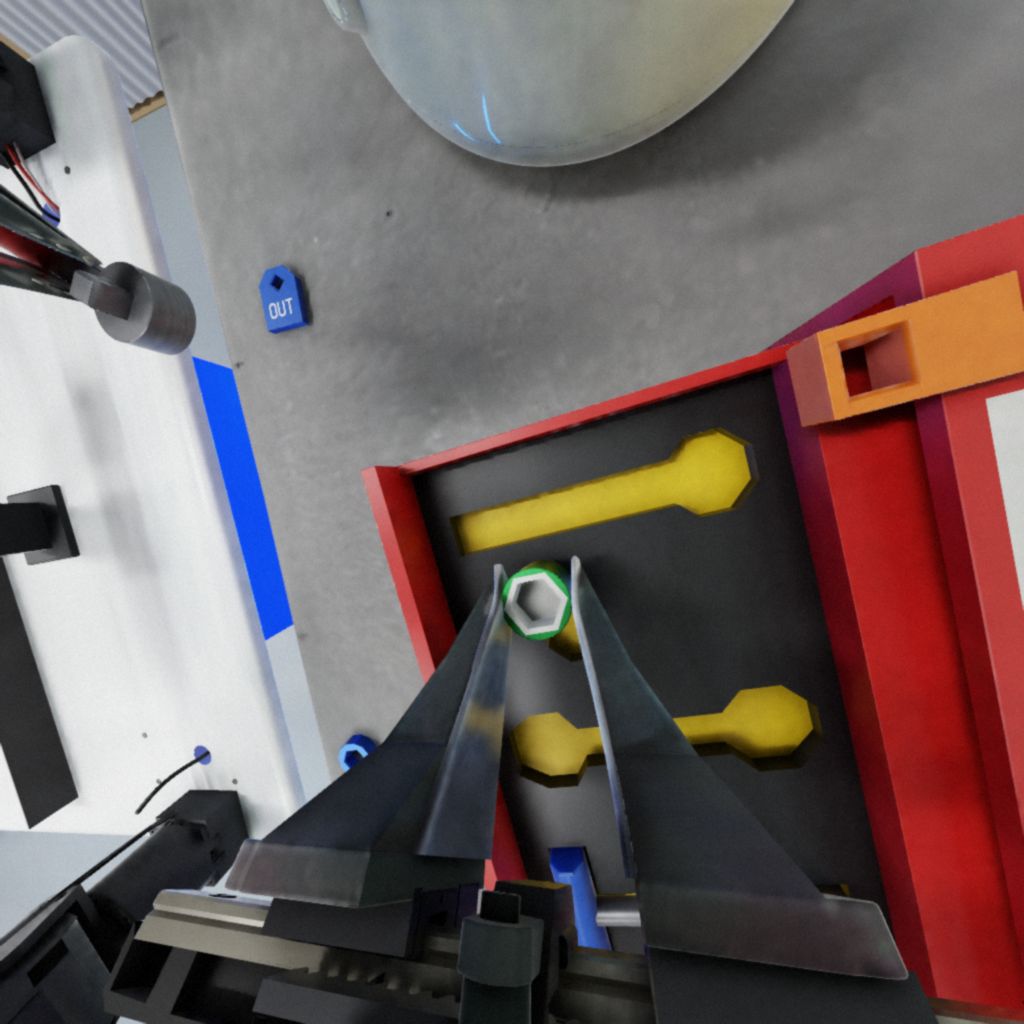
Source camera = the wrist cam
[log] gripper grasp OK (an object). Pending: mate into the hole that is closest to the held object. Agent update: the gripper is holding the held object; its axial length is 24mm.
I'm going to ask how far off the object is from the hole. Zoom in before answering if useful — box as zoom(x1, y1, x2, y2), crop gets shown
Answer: zoom(400, 470, 660, 730)
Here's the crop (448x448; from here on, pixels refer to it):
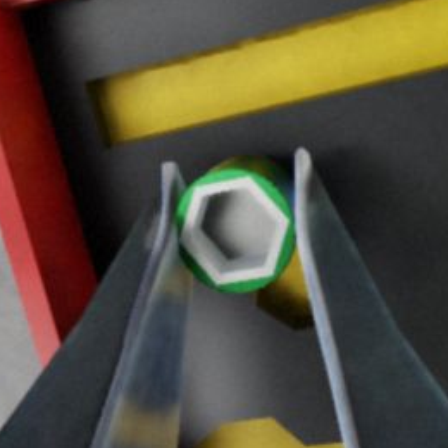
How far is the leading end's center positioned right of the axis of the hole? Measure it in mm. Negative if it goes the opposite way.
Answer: -13
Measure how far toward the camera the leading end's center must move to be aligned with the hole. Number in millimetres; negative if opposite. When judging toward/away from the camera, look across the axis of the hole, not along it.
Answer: -15
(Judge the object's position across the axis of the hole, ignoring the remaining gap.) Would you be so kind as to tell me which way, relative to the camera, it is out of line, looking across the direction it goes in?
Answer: Toward the camera
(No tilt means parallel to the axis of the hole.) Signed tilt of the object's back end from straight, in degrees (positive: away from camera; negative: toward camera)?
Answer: -8.5°
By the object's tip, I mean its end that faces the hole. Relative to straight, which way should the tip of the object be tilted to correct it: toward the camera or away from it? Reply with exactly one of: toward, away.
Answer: toward
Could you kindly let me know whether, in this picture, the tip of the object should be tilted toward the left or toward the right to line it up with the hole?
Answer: The tip should be tilted toward the left.
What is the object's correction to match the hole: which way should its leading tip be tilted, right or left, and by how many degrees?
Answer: Left, 2.8 degrees
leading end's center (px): (249, 206)
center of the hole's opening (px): (302, 276)
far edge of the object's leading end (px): (243, 256)
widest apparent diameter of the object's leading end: 104 px
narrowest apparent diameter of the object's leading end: 99 px
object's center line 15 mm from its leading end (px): (240, 220)
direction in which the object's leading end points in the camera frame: [0.22, 0.04, 0.98]
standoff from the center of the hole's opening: 4 mm
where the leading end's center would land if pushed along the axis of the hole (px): (251, 200)
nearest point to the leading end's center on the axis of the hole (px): (302, 283)
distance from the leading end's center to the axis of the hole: 20 mm
